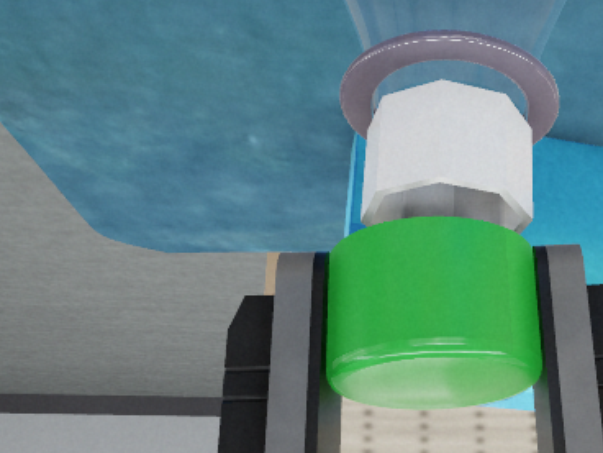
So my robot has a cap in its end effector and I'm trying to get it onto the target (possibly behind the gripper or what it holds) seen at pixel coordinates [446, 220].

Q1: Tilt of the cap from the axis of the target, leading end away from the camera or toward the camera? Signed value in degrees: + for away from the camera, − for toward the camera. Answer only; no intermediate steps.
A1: -1
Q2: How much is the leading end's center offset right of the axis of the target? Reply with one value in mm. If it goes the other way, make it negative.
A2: -1.9
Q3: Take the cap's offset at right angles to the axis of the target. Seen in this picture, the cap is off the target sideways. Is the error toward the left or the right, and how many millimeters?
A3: Toward the left, 1.9 mm
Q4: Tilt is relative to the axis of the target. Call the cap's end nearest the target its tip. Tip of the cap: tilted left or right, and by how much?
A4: Left by 3°
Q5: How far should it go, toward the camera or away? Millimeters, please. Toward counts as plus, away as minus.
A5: +5.4 mm
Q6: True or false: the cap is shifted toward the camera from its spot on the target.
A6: False
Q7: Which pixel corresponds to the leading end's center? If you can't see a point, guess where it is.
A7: [432, 262]
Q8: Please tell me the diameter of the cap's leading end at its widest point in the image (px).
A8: 205 px
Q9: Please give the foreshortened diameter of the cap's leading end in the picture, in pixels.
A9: 83 px
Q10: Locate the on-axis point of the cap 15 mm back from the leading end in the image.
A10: [435, 358]
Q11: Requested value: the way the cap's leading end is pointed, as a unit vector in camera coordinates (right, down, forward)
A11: [-0.06, -0.91, 0.40]
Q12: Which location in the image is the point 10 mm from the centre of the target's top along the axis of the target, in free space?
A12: [444, 283]
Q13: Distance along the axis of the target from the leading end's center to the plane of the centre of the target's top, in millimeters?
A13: 4.3 mm
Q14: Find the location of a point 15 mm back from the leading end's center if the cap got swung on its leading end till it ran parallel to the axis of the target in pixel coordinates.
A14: [428, 357]
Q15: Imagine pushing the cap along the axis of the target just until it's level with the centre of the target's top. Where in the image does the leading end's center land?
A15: [433, 236]
